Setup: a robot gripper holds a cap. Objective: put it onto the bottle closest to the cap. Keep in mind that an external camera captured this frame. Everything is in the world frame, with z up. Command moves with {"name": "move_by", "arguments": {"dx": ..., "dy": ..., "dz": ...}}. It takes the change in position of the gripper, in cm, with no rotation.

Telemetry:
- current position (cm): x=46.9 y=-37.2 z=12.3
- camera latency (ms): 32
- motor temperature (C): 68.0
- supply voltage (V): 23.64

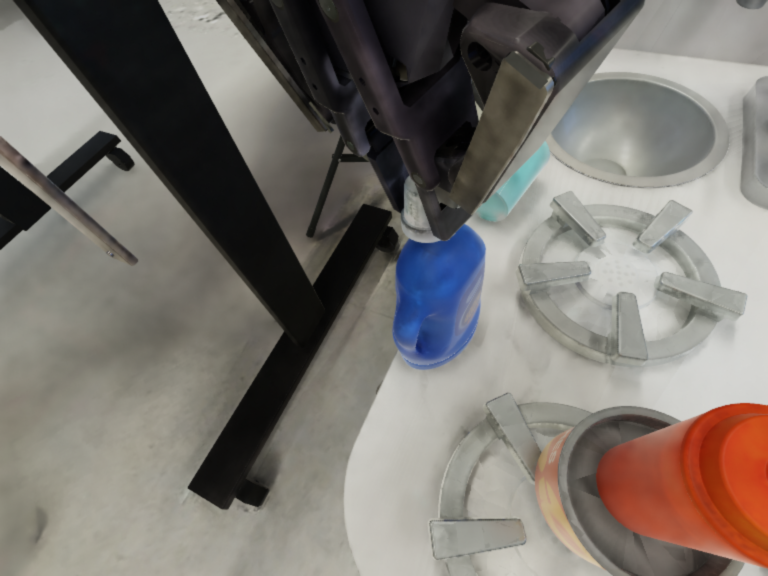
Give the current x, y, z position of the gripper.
x=46.9 y=-37.2 z=12.3
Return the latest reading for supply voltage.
23.64 V
